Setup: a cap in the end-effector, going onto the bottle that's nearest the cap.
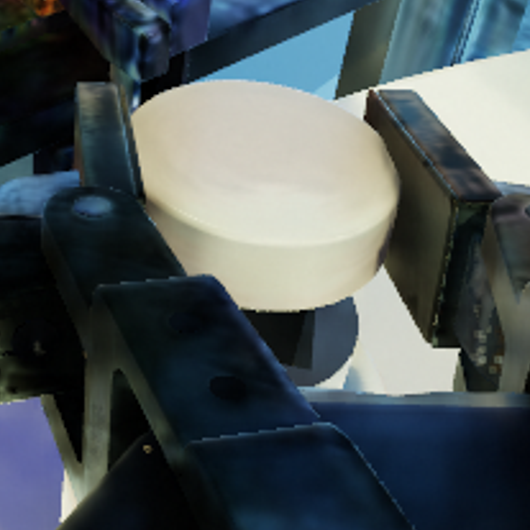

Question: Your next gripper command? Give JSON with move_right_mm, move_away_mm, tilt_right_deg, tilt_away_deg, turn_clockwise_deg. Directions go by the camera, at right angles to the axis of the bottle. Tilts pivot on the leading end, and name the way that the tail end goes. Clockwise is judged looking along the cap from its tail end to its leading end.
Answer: {"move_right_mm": 3.0, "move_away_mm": 3.8, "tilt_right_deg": 1, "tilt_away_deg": -6, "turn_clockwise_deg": 0}
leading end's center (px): (247,217)
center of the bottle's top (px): (249,303)
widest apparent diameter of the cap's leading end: 278 px
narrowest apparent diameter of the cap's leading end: 167 px
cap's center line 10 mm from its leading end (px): (256,163)
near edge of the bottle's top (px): (231,390)
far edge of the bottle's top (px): (264,229)
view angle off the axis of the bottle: 41 degrees
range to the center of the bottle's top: 18.5 cm
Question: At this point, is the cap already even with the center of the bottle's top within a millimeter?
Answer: no
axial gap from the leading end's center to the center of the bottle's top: 23 mm
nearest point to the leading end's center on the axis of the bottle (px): (270,205)
